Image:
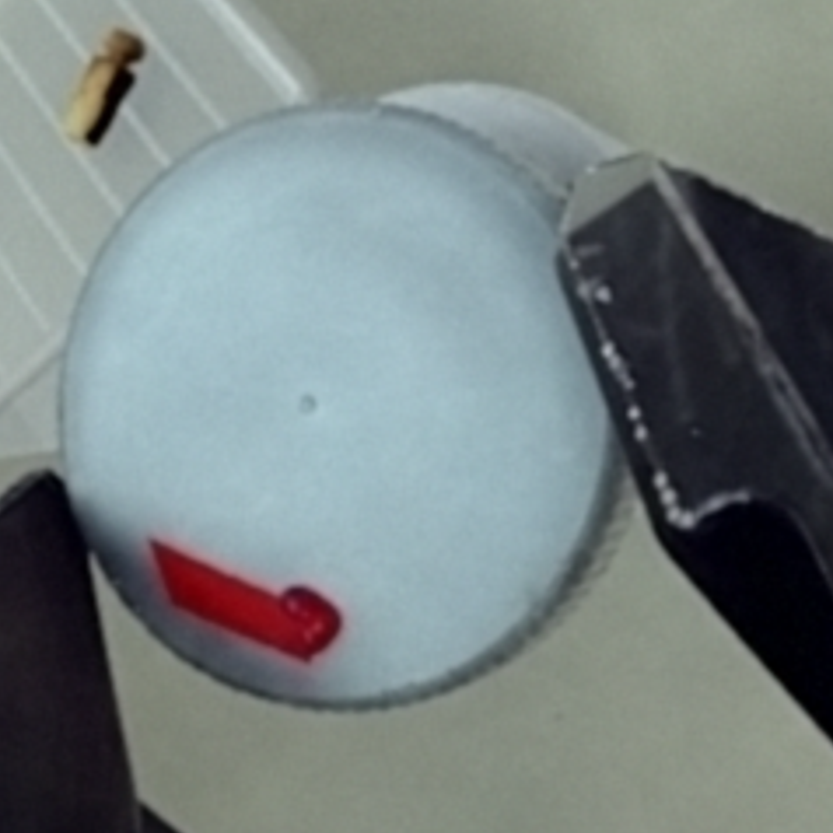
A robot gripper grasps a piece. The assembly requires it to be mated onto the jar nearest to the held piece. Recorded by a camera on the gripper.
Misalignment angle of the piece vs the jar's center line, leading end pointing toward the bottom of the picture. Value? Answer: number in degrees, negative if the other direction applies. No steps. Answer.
-3

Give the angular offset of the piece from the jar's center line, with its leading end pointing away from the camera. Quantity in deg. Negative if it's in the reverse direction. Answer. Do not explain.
-4

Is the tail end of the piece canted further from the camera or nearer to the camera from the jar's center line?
further
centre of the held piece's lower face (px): (356, 406)
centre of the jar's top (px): (435, 301)
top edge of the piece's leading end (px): (438, 121)
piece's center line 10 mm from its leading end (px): (305, 404)
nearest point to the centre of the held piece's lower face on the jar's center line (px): (383, 277)
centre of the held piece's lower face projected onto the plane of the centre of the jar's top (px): (412, 415)
